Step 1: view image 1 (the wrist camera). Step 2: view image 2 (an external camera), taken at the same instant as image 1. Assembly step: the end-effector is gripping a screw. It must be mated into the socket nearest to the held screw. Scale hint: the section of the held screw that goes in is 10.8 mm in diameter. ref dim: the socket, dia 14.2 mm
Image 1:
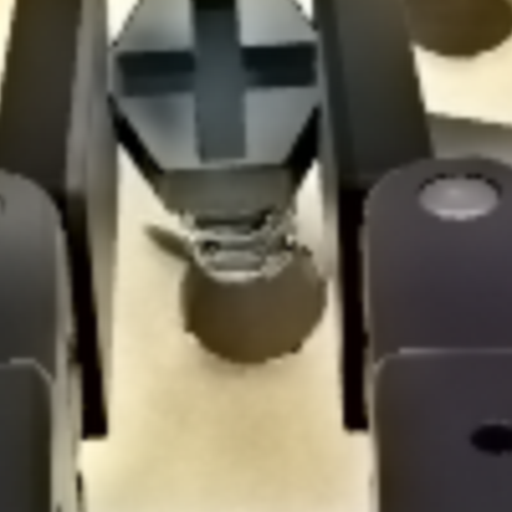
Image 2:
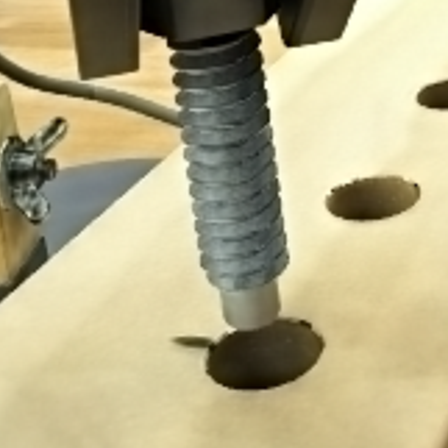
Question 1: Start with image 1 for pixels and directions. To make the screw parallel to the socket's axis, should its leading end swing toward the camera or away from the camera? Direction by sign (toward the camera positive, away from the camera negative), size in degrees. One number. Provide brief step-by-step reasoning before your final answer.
If it were straight, the screw would be seen about 18° from end-on
It's seen about 17° from end-on
Its top leans 18 - 17 = 1° toward the camera, so its leading end points away from the camera
Answer: 1

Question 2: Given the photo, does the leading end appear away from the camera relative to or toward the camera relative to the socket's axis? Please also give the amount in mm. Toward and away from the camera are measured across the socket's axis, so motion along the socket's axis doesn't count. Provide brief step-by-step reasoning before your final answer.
Image 1: leading end at (244, 253), socket at (251, 295)
Image 2: leading end at (252, 315), socket at (264, 352)
Let g be the gap along the axis, d the offset away from image 1's camera, and s the offset to the right in image 1
s ≈ 0.1 mm
In image 1 it looks 4.3 mm out along the axis: 0.3 g + 0.96 d = 4.3
In image 2 it looks 4.6 mm out along the axis: 0.83 g + 0.54 d + 0.13 s = 4.6
Solving: g = 3.3 mm, d = 3.5 mm
Answer: away, 3.5 mm

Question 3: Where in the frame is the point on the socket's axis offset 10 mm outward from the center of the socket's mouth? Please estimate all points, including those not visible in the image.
(245, 266)

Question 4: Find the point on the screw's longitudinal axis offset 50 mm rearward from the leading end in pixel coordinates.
(218, 75)

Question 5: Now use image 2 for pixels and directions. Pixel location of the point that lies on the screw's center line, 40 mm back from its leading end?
(210, 19)

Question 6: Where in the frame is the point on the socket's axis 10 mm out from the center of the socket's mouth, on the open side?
(253, 281)

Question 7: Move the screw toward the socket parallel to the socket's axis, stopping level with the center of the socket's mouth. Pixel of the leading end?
(256, 337)

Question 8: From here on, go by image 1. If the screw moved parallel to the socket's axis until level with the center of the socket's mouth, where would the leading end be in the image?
(246, 263)
